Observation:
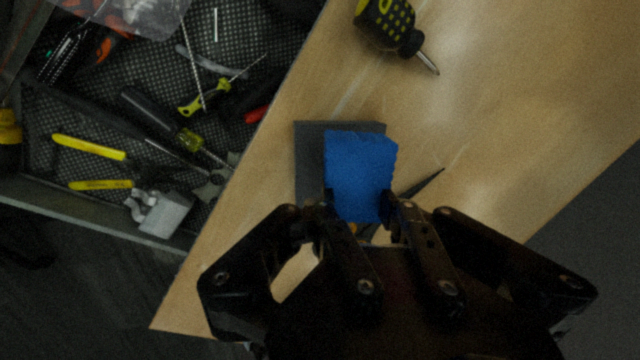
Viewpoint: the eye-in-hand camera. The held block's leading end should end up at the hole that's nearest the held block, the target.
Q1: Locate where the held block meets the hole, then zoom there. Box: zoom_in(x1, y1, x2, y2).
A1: zoom_in(230, 30, 400, 200)
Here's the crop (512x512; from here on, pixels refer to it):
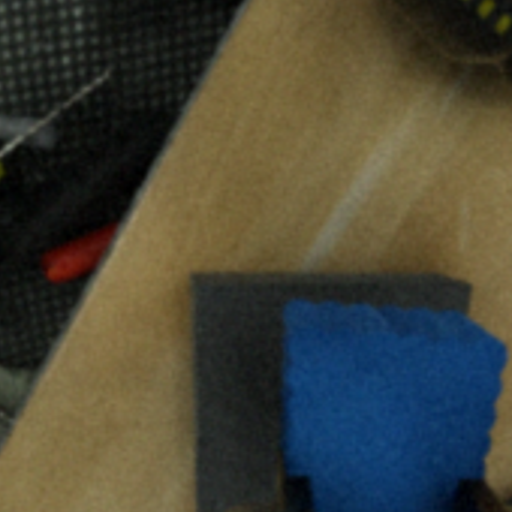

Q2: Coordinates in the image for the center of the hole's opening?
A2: (352, 429)

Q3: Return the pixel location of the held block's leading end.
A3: (365, 419)

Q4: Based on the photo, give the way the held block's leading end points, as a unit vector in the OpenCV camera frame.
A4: [-0.01, -0.41, 0.91]

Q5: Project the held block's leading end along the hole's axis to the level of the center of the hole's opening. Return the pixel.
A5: (334, 386)

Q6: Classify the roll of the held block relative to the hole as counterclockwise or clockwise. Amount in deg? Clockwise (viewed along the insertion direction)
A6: 0°

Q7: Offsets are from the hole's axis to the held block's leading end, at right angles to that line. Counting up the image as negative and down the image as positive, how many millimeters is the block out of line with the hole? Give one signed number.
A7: -15 mm

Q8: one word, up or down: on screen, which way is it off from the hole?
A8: up

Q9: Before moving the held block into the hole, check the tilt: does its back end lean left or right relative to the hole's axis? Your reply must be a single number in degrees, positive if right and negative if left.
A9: -10
